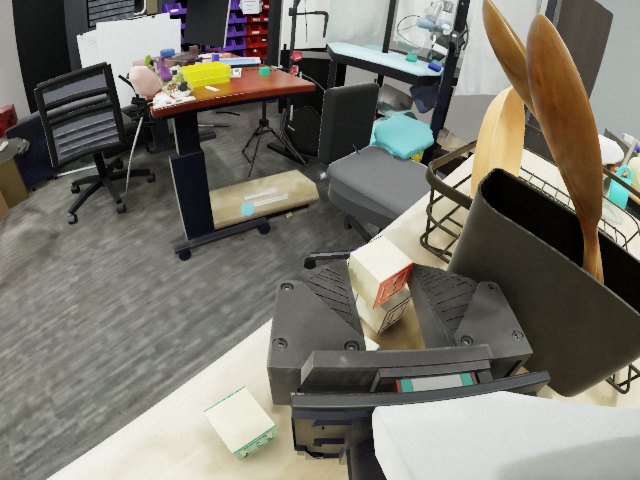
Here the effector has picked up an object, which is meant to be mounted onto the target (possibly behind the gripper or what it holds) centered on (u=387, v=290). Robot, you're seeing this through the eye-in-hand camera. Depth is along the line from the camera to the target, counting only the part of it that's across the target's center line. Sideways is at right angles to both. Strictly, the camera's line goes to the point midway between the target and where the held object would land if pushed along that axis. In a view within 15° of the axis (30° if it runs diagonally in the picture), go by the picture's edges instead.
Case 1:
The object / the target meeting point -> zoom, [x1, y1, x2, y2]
[290, 200, 450, 360]
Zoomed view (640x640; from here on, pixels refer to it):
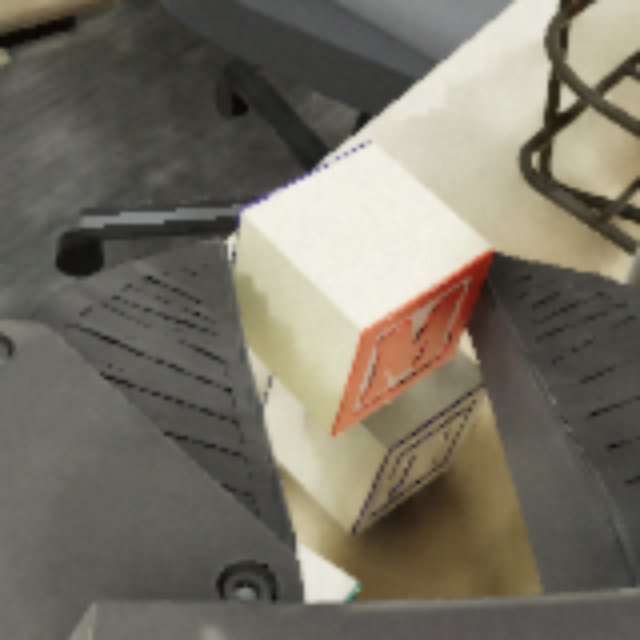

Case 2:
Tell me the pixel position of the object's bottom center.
[338, 339]

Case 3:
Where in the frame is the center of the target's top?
[388, 361]

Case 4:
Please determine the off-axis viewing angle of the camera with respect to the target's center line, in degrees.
42°

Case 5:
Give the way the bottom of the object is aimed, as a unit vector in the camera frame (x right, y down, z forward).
[-0.03, 0.71, 0.71]

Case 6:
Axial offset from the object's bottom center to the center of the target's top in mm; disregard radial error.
11.2 mm

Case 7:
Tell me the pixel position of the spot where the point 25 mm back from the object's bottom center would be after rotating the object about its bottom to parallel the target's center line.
[371, 239]

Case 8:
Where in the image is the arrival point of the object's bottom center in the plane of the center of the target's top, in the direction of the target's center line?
[325, 379]

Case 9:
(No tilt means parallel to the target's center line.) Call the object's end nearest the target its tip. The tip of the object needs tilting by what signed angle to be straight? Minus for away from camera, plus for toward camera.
+4°

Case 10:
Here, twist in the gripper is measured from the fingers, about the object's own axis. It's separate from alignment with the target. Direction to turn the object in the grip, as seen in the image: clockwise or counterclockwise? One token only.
clockwise

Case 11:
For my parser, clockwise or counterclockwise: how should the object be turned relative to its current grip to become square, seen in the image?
clockwise

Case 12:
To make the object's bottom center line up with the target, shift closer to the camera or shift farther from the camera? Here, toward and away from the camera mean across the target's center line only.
Farther

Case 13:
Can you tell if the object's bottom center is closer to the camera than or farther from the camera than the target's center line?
Closer
